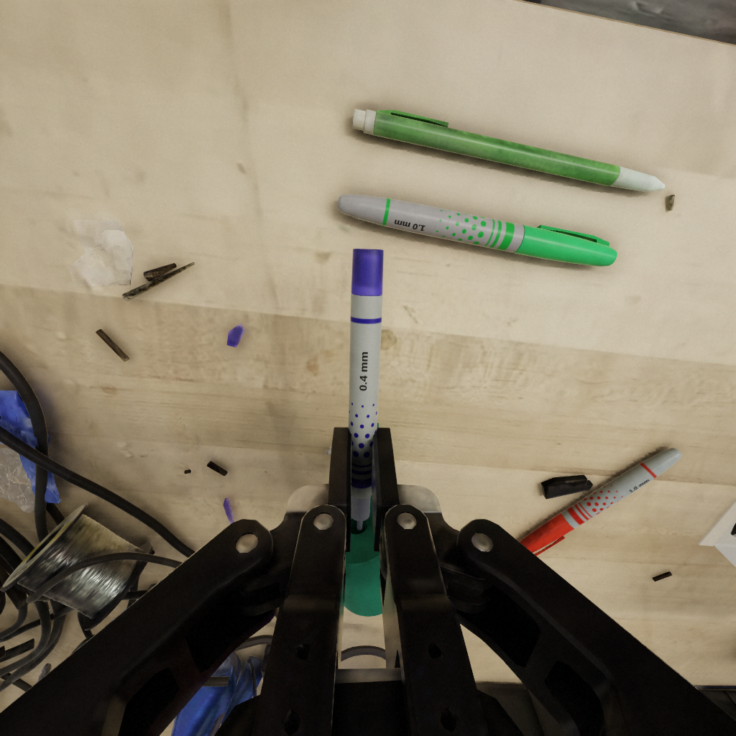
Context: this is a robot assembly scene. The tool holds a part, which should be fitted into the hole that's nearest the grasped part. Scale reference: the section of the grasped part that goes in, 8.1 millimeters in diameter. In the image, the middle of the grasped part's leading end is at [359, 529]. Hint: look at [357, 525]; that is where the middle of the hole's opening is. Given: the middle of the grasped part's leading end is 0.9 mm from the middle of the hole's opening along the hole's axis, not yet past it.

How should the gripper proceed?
Swing the part's back end 13° left and 4° toward the camera, pivoting on its leading end. Move the part 3.1 mm away from the camera. Then guide it straight in.
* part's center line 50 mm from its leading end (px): [362, 425]
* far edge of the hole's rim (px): [355, 516]
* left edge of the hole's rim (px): [347, 528]
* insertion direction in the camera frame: [0.17, 0.88, 0.44]
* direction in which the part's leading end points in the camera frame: [-0.03, 0.94, 0.33]
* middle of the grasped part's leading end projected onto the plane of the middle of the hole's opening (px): [359, 530]
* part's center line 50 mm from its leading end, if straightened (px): [335, 436]
